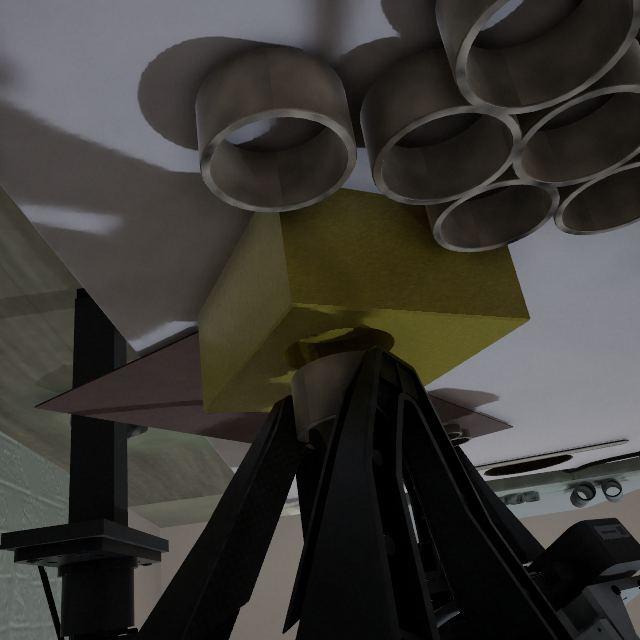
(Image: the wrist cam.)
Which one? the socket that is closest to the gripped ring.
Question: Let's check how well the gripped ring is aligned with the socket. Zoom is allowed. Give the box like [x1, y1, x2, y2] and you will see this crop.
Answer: [230, 190, 480, 440]
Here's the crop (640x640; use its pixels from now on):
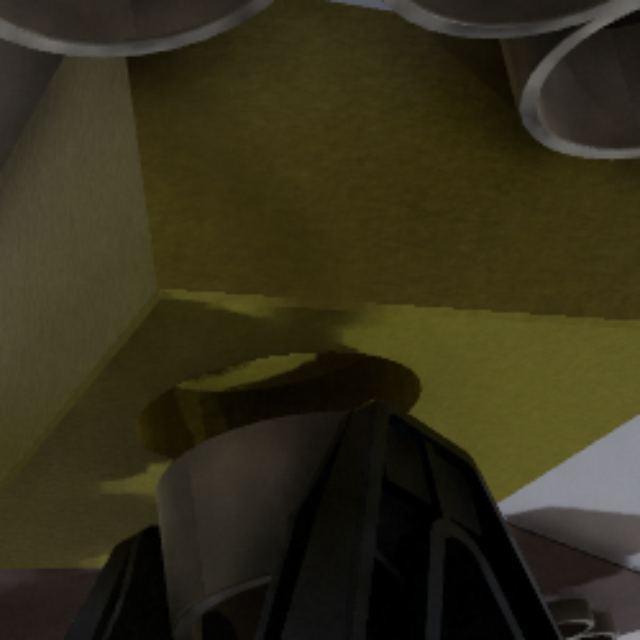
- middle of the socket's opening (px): (278, 412)
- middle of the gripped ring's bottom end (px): (299, 477)
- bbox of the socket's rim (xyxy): [135, 351, 420, 464]
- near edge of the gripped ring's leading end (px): (289, 414)
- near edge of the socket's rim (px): (268, 357)
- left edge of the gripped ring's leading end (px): (157, 500)
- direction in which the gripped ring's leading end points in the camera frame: [-0.12, -0.86, 0.49]
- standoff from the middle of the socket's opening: 7 mm
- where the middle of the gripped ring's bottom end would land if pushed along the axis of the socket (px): (288, 409)

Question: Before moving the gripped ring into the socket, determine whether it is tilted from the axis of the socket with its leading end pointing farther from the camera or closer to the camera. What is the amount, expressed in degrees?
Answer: 5 deg farther

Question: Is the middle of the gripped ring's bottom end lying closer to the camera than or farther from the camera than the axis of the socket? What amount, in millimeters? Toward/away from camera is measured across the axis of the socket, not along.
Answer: 0 mm
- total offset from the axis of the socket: 1 mm
